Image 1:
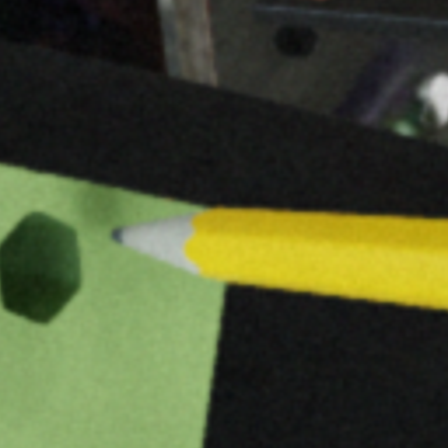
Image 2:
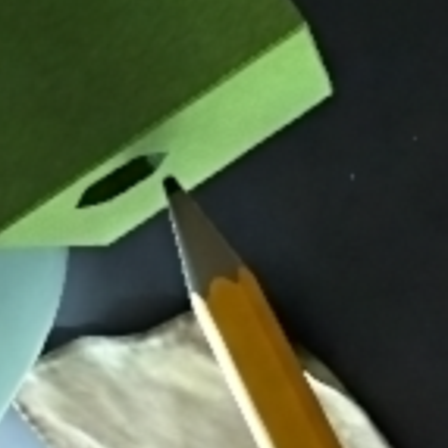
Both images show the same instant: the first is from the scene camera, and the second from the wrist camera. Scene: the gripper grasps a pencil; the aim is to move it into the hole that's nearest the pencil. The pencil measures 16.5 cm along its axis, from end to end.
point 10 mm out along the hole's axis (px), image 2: [160, 246]
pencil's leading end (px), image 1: [114, 234]
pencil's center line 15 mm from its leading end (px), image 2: [222, 289]
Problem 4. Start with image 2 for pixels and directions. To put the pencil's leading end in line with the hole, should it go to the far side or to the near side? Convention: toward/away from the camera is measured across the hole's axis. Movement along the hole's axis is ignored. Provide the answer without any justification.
far side
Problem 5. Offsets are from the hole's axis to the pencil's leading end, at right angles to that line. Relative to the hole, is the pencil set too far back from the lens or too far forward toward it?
Too far forward toward the lens, 6.7 mm.
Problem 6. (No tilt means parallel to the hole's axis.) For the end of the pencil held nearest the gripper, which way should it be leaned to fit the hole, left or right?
right
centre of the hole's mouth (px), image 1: [39, 267]
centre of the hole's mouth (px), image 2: [122, 180]
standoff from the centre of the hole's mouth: 4.3 mm
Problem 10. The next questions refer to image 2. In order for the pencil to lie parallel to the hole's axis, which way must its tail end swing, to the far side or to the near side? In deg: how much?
1° to the far side
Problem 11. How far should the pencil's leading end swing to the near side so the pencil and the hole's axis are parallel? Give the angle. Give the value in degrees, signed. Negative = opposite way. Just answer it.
+1
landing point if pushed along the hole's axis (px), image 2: [149, 148]
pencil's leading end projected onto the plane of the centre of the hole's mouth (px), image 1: [86, 231]
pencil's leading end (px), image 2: [166, 177]
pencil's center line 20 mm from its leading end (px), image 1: [259, 247]
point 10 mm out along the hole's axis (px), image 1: [104, 279]
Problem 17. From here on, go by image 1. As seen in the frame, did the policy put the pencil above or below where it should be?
Above
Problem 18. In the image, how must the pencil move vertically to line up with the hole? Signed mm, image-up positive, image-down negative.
-5.3 mm
